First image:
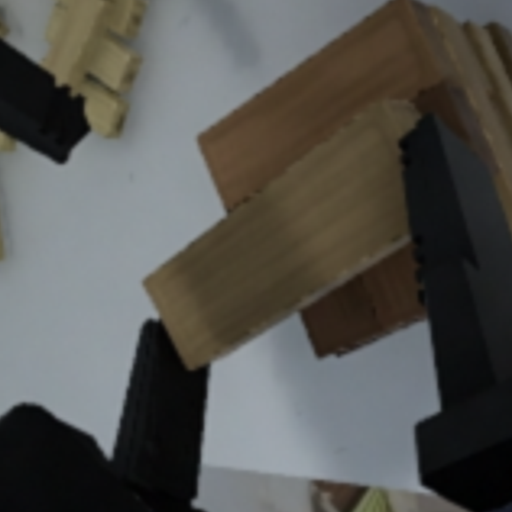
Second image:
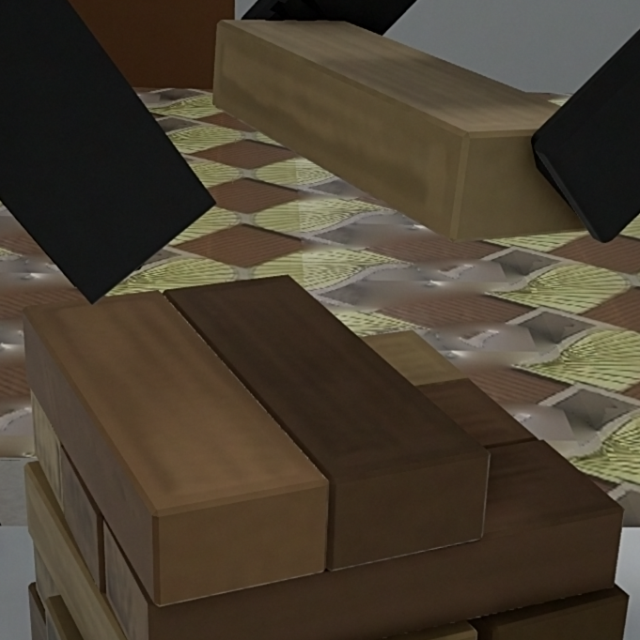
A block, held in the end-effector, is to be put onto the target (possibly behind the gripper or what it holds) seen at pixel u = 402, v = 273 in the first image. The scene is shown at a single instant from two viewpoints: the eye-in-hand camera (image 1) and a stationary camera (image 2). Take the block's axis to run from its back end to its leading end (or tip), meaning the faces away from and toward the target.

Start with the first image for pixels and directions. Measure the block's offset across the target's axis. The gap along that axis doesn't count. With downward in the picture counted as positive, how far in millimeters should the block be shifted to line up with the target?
+10.4 mm
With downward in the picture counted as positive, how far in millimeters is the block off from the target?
-10.4 mm
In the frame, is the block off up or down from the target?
up
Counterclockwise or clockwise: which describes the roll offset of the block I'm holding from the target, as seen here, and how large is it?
Counterclockwise, 6°.
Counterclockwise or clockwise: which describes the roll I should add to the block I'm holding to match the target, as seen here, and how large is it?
Clockwise, 6°.
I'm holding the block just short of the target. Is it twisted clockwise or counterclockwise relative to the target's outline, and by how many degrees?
Counterclockwise, 6 degrees.
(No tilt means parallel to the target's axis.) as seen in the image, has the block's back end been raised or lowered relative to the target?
it's been lowered.
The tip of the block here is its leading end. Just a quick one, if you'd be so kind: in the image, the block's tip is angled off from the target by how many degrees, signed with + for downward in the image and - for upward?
-4°
